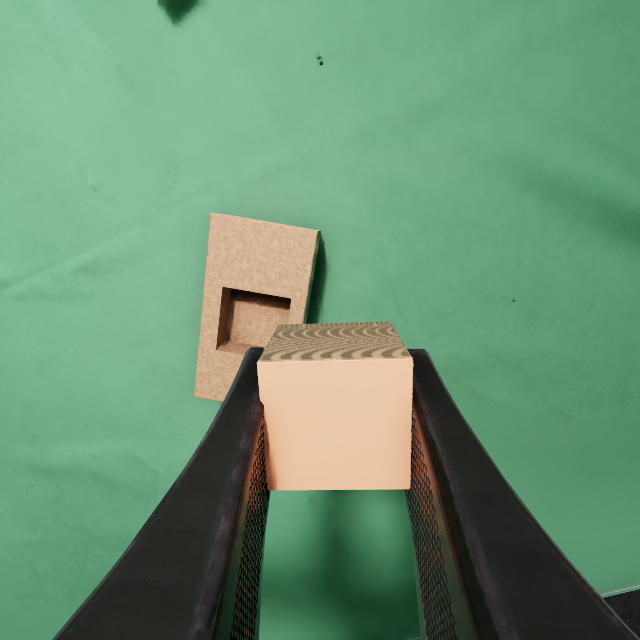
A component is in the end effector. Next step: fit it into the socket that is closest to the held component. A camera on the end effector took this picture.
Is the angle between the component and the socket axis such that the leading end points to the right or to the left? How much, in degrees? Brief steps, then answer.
Leading end at (335, 373)
20 mm back along its center line: (336, 406)
If it were straight, that would be at (335, 406)
The difference has a component of 0.7 px to the right
At about 4.37 px/mm, that's 0.7 / 4.37 = 0.2 mm
Its back end leans asin(0.2 / 20) = 1° that way, so its leading end points to the left
Answer: left, 1 degree

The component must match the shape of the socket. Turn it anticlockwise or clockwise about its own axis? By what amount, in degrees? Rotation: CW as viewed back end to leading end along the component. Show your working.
Across its leading end, its midline runs from (281, 374) to (390, 372)
Matched to the socket, that would run from (281, 364) to (389, 382)
So it's rolled about 12° anticlockwise
Answer: clockwise, 12 degrees

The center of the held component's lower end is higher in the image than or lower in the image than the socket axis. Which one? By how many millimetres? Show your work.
Leading end at (335, 373), socket at (252, 324)
Gap along the axis ≈ 84.4 mm
Pushed straight in, it lands at (336, 309)
Its miss has a component of 15.8 px toward the top of the picture
Scale that way ≈ 1.91 px/mm
Offset = 15.8 / 1.91 = 8.3 mm
Answer: higher, 8.3 mm

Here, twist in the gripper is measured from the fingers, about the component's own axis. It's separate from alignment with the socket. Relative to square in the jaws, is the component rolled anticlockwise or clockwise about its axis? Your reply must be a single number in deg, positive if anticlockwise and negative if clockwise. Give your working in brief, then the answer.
Across its leading end, its midline runs from (281, 374) to (390, 372)
Square in the fingers, that would run from (281, 372) to (390, 373)
So it's rolled about 2° anticlockwise
Answer: 2

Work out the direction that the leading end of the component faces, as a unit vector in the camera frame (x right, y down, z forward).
[0.04, -0.24, 0.97]

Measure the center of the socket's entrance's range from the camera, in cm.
19.3 cm
